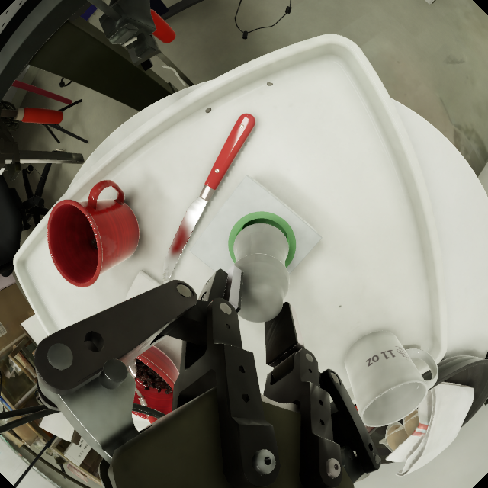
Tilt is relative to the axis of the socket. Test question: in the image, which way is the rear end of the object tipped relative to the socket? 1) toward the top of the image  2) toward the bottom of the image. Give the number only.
2
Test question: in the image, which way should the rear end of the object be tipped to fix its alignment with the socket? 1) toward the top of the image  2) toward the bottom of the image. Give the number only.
1
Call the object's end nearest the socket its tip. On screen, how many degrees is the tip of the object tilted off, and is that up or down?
12°, up
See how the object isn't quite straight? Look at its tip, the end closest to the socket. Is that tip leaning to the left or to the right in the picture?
Left
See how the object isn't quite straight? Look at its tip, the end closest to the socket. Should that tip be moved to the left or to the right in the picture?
Right
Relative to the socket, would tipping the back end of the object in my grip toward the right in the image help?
No
